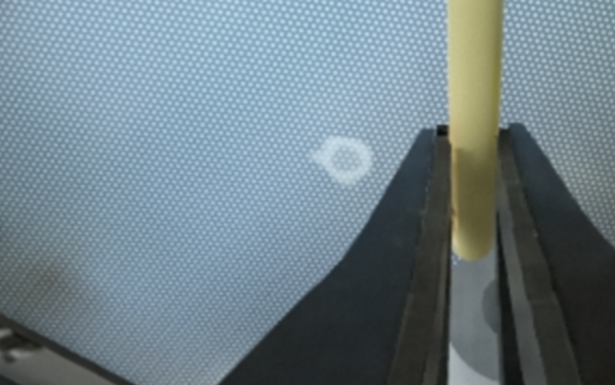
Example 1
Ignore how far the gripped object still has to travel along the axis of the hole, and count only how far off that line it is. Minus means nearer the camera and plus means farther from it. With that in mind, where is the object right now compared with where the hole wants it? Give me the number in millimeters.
-1.3 mm
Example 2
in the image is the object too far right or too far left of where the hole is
too far left
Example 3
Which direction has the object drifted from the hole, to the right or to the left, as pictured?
It has drifted to the left.
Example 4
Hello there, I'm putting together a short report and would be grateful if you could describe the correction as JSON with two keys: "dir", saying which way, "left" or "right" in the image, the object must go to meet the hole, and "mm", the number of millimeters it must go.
{"dir": "right", "mm": 8.3}
